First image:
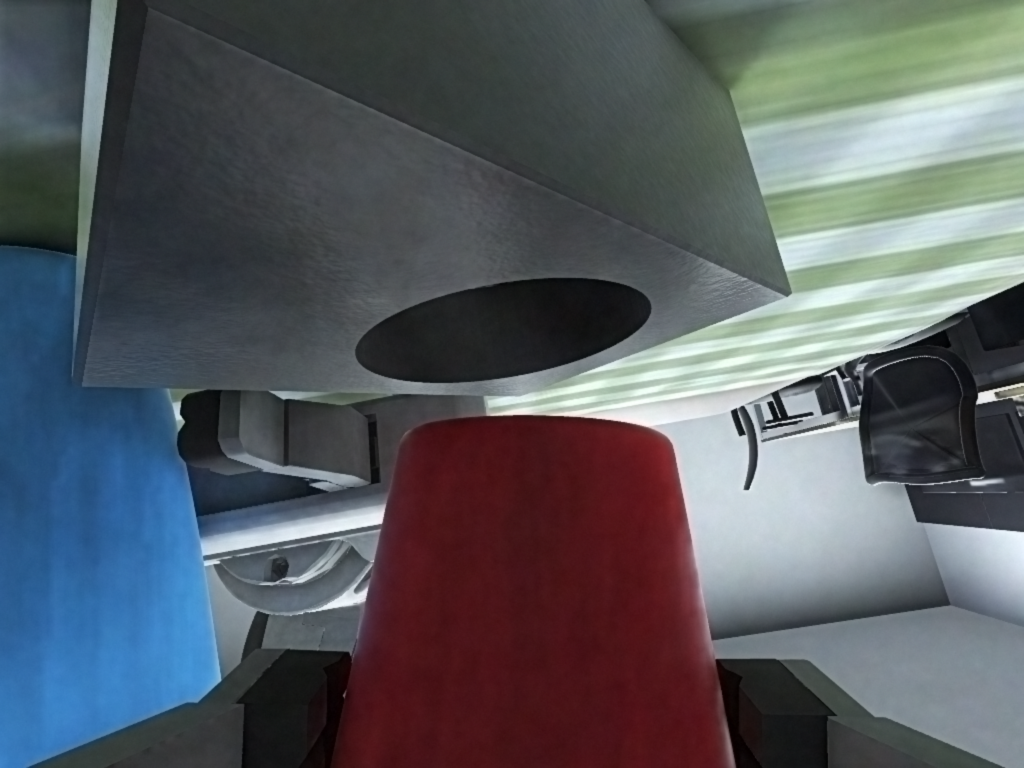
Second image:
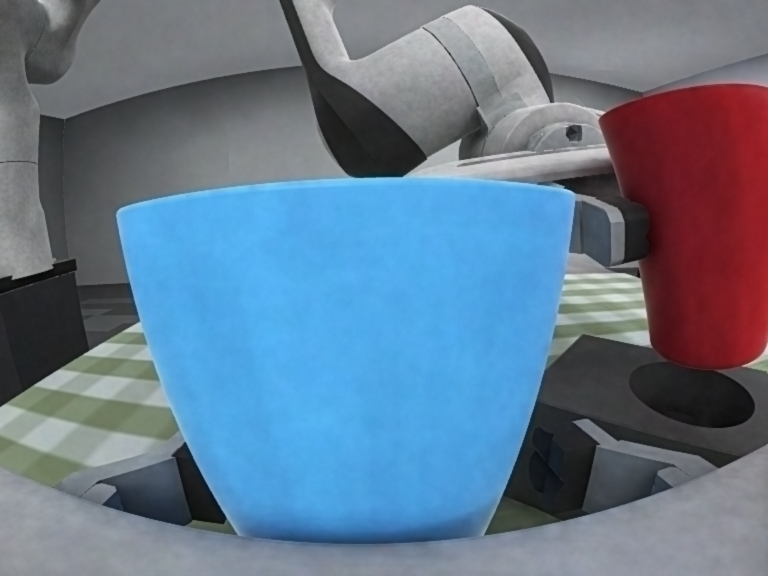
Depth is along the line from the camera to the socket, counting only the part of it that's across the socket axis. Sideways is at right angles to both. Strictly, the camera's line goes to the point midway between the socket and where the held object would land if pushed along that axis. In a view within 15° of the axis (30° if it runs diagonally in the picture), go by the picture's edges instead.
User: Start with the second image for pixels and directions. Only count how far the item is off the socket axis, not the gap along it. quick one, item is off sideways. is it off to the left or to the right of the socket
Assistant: to the right
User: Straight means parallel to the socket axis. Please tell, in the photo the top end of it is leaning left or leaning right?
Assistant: left
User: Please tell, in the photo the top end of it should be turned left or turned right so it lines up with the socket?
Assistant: right
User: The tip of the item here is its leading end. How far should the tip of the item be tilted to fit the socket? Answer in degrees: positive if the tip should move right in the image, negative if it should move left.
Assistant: -9°
